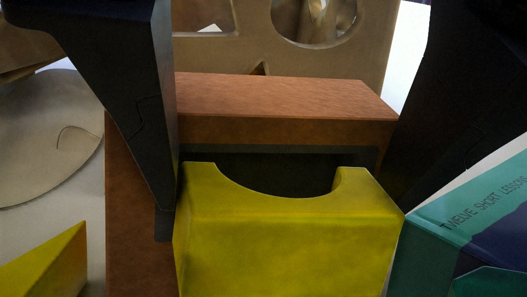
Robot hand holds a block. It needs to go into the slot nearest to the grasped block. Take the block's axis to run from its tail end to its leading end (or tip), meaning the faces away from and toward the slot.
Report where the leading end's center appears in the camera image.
(269, 203)
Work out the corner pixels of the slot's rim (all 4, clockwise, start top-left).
(177, 151), (360, 153), (345, 230), (173, 234)
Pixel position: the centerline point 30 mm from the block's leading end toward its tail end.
(295, 259)
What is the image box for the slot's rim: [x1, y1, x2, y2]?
[173, 151, 360, 234]
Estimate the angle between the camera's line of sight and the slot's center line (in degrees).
33°
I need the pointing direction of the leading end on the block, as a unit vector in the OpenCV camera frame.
[-0.23, -0.43, 0.88]
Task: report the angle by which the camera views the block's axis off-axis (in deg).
34°
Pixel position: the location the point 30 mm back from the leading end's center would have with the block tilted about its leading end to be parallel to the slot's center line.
(293, 259)
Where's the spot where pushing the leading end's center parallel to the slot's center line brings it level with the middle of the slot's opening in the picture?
(263, 188)
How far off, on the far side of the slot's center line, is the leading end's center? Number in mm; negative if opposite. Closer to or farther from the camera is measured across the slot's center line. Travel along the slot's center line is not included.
-2.7
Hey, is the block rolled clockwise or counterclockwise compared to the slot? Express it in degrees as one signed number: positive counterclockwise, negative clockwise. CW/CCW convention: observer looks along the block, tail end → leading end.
-3
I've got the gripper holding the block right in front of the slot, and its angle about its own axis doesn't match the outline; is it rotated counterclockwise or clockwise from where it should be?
It's rotated 3° clockwise from where it should be.
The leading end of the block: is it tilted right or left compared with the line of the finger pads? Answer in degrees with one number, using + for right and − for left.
-8
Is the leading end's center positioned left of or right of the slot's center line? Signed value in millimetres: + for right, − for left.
-0.4
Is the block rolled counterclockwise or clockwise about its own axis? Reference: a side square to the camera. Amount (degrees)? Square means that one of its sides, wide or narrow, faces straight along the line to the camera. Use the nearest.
Clockwise, 30°
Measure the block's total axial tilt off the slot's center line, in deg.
1°
